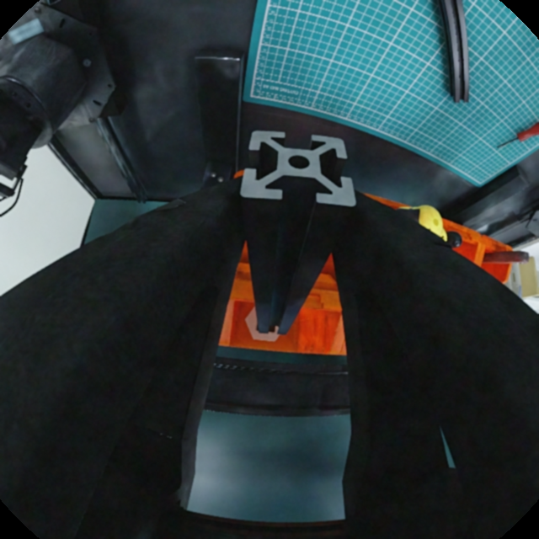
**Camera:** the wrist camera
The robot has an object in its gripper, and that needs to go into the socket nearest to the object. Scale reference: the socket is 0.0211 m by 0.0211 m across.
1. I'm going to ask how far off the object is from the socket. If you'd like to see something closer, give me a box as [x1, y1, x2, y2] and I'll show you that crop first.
[200, 260, 300, 360]
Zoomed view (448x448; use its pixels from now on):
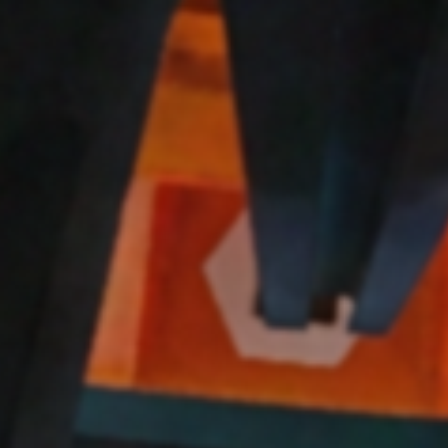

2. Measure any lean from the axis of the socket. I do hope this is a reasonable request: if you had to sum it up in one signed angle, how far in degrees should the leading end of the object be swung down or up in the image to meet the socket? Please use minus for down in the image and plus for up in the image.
+9°

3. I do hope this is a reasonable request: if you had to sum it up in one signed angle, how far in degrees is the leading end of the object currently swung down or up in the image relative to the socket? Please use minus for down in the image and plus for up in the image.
-9°

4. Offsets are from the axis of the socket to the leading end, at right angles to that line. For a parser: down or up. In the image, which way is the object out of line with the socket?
down

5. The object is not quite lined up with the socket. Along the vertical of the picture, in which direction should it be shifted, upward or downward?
Upward

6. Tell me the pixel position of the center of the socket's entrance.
[296, 277]

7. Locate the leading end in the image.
[330, 271]

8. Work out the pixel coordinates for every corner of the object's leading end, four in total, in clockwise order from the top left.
[272, 206], [395, 215], [389, 337], [262, 329]

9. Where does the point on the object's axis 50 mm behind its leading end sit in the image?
[345, 181]

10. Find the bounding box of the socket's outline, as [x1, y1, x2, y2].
[247, 228, 345, 326]

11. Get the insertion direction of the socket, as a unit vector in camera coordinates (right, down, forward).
[0.03, 0.26, 0.97]

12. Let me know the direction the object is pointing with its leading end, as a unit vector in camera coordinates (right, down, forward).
[-0.02, 0.41, 0.91]

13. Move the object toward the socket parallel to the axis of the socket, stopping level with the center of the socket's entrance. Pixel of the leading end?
[333, 289]
